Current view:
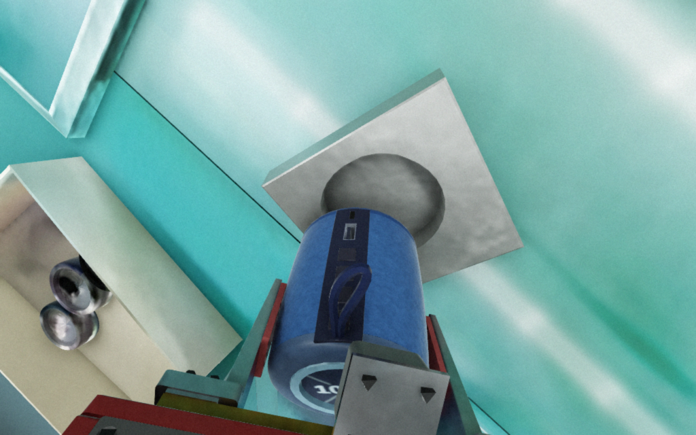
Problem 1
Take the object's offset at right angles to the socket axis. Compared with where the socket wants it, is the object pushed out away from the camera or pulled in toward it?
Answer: Pushed out
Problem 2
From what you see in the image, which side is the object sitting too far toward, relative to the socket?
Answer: The left
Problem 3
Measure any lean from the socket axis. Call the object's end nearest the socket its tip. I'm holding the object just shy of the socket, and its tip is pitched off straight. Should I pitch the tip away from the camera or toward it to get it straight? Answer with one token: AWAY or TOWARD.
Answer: AWAY
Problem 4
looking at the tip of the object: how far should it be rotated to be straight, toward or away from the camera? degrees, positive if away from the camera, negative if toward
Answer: +3°
